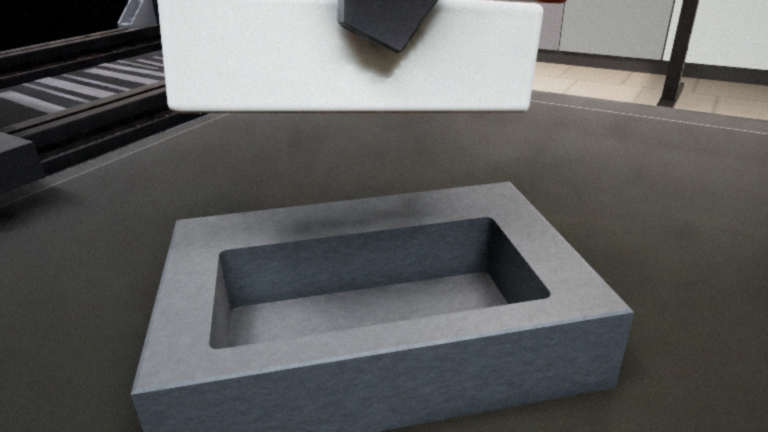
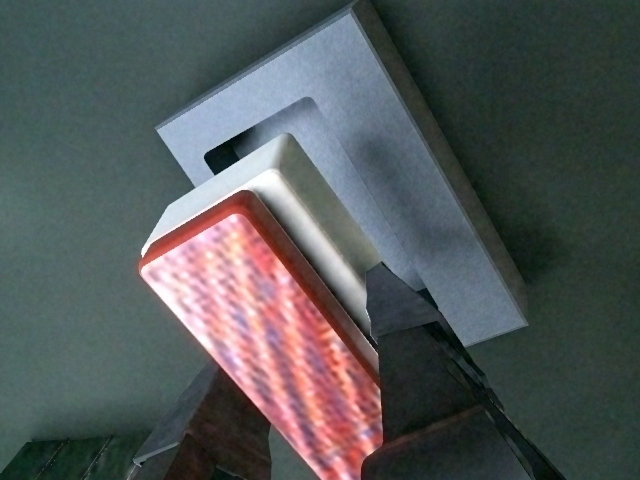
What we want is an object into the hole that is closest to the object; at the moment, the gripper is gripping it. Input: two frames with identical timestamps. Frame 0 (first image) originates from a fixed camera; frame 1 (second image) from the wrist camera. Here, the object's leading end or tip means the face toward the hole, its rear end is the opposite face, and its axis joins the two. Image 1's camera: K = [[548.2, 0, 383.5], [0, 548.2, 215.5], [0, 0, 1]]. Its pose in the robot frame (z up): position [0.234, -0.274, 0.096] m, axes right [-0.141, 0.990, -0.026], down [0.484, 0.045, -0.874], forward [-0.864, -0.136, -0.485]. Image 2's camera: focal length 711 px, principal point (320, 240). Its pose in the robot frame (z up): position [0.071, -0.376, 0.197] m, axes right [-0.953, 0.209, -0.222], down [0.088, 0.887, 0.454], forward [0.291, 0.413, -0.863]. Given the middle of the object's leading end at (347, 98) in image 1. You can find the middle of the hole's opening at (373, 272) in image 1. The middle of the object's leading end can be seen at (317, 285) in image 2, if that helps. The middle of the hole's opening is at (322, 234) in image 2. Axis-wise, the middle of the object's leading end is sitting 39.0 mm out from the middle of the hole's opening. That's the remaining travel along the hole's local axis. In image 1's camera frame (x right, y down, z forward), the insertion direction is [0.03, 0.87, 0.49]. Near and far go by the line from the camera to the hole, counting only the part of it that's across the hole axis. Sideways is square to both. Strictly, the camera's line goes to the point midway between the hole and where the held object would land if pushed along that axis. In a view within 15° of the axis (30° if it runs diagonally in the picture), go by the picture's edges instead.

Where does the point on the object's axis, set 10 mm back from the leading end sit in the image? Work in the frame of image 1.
(349, 50)

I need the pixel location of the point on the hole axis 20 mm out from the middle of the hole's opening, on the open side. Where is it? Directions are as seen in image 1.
(370, 196)

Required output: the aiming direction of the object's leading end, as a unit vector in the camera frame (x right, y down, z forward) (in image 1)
[-0.05, 0.92, 0.38]

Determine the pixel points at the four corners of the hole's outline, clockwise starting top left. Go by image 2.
(201, 155), (309, 93), (441, 311), (333, 352)

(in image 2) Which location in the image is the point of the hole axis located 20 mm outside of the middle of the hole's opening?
(306, 269)

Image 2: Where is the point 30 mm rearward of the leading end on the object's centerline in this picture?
(303, 370)

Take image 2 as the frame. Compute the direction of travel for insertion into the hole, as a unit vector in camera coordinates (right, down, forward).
[0.22, -0.45, 0.86]

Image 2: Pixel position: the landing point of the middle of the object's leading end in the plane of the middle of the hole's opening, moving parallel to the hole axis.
(348, 213)

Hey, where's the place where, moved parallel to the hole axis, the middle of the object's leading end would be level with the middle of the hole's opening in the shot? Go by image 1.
(357, 250)

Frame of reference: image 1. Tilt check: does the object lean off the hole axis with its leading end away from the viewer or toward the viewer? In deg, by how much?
toward, 7°

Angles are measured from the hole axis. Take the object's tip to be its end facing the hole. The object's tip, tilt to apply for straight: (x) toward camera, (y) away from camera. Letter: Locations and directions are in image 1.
y

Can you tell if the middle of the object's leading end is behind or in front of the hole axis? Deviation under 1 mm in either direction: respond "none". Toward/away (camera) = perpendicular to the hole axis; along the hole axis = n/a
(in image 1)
behind

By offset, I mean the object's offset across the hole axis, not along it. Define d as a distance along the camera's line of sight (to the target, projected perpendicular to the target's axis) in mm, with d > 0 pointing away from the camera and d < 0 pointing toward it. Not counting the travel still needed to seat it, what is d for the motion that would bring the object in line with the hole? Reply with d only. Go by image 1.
-10

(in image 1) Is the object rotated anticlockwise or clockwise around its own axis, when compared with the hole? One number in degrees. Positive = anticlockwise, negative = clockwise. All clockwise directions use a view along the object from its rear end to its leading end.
+2

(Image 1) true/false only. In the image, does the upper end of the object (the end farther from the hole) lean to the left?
false

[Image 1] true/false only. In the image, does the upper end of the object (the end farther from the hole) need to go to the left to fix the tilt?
true
